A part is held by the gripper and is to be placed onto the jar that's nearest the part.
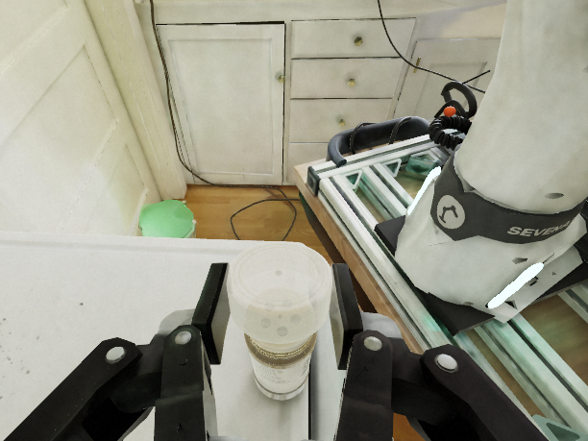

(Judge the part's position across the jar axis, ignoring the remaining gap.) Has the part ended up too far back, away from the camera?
No
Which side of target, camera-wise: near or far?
Near.
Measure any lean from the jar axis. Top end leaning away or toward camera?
away
